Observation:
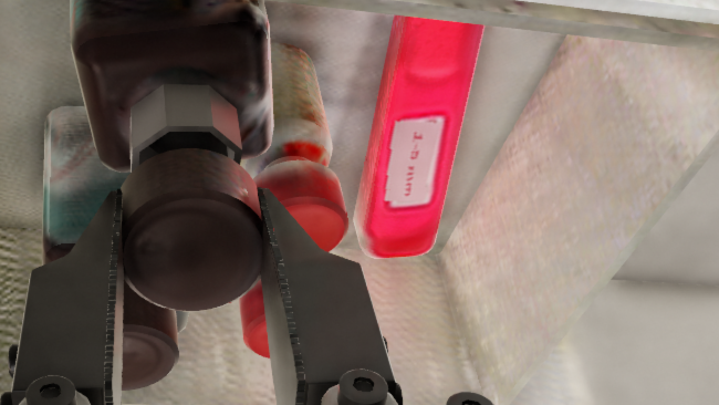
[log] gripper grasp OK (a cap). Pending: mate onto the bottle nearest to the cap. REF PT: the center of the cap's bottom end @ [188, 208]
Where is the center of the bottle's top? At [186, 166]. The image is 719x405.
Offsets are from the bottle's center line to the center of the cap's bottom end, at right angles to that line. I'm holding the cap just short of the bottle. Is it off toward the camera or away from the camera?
It's off away from the camera.
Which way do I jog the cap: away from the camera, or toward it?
toward
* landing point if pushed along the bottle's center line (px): [185, 174]
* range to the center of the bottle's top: 18.7 cm
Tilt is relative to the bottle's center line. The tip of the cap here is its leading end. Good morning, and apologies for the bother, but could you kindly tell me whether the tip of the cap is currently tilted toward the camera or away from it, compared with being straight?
Away
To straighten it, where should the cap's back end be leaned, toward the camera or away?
It should be leaned away from the camera.
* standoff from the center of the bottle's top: 9.0 mm
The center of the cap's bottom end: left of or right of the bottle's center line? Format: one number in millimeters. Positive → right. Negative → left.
-0.3
